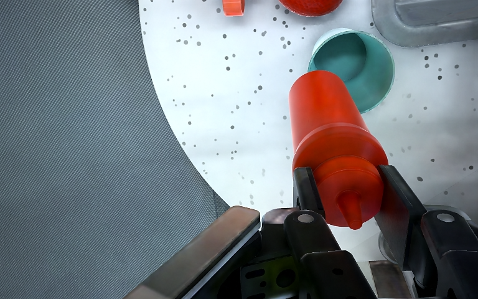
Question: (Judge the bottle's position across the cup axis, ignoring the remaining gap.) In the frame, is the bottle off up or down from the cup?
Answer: down
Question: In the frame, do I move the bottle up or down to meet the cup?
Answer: up
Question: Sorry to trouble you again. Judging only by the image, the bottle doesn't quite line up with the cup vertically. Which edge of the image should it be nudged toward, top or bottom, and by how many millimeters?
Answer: Top, 8.7 mm
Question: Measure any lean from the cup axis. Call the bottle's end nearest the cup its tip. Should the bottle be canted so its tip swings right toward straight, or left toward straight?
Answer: Right
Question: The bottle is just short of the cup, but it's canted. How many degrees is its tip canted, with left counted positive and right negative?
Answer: +5°
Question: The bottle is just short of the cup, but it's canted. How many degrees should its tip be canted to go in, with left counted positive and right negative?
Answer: -5°
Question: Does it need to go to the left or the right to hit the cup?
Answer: right
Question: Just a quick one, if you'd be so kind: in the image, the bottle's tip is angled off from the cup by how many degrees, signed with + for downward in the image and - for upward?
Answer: -10°
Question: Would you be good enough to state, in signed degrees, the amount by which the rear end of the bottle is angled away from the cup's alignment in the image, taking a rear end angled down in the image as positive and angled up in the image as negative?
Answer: +10°
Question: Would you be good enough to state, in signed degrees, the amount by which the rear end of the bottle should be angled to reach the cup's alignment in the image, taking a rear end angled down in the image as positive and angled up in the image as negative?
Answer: -10°
